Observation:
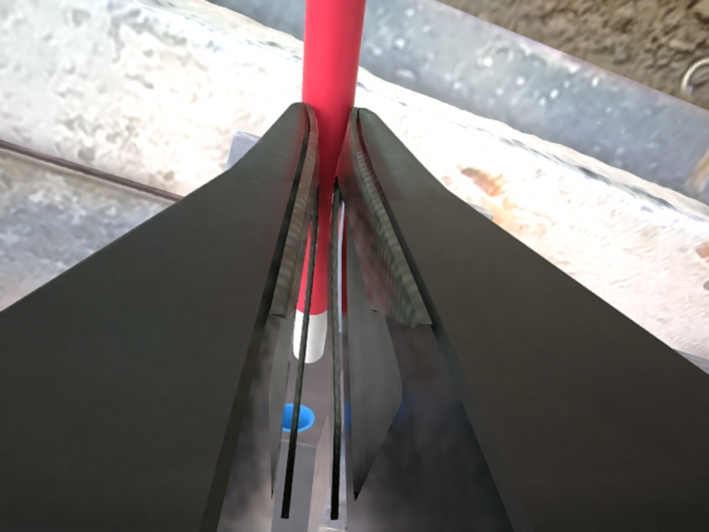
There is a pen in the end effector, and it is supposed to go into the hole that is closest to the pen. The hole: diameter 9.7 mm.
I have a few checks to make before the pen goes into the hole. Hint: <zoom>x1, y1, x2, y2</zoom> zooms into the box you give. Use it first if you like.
<zoom>210, 180, 480, 450</zoom>
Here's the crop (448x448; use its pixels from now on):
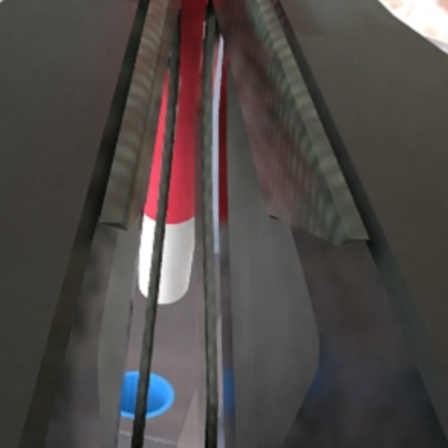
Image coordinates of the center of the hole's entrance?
(138, 394)
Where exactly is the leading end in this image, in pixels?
(163, 286)
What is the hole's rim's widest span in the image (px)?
60 px
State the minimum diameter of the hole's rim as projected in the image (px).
39 px
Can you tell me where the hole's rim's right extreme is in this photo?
(168, 395)
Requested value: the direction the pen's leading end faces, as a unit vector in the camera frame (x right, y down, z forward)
[-0.11, 0.72, 0.68]
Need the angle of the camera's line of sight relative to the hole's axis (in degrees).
50.9°
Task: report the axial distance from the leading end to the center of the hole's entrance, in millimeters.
19 mm
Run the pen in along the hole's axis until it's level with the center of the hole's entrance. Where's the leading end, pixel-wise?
(154, 384)
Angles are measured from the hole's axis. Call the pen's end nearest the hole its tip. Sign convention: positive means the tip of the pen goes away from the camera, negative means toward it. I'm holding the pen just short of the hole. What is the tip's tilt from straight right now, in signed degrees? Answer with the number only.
21.1
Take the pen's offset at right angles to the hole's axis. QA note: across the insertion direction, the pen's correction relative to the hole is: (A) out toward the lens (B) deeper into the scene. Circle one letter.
A
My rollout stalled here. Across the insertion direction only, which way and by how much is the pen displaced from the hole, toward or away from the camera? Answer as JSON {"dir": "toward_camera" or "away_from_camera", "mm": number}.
{"dir": "away_from_camera", "mm": 3}
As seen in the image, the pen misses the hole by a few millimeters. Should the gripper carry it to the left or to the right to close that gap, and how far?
To the left, 3 mm
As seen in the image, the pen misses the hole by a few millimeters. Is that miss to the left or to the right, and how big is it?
To the right, 3 mm
